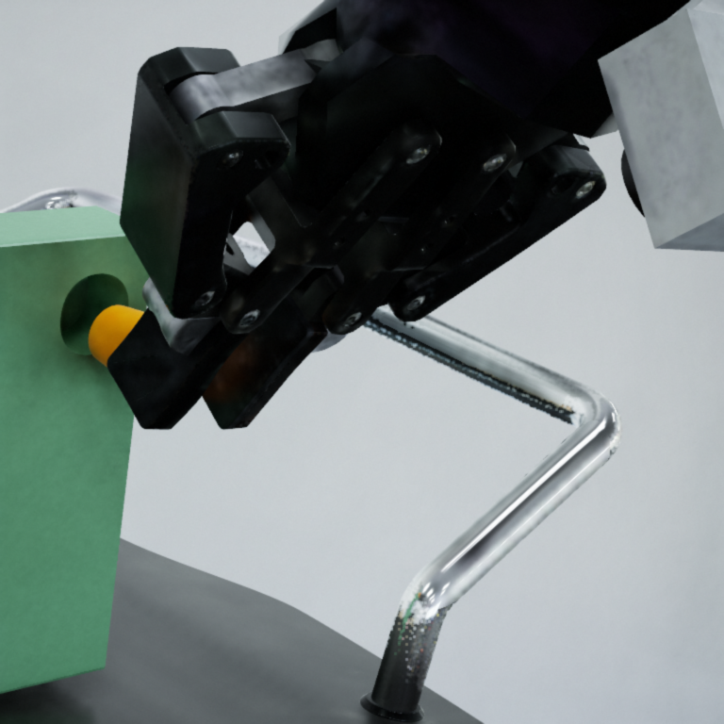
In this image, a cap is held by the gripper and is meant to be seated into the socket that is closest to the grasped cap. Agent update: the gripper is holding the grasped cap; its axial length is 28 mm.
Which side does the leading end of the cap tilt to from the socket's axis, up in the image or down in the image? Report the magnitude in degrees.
1 degree up
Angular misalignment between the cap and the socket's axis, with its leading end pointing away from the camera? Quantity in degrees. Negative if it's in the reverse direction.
-1
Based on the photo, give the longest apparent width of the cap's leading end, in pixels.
61
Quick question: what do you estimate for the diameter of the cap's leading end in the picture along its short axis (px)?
45
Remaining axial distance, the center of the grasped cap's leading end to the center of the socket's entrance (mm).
2.2 mm
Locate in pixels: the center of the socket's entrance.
(94, 314)
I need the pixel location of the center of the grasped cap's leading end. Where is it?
(111, 333)
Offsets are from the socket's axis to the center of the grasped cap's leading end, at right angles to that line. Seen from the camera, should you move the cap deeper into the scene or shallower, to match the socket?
Shallower
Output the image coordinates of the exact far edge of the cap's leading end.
(131, 342)
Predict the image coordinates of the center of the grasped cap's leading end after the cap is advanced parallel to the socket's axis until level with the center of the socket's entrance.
(105, 330)
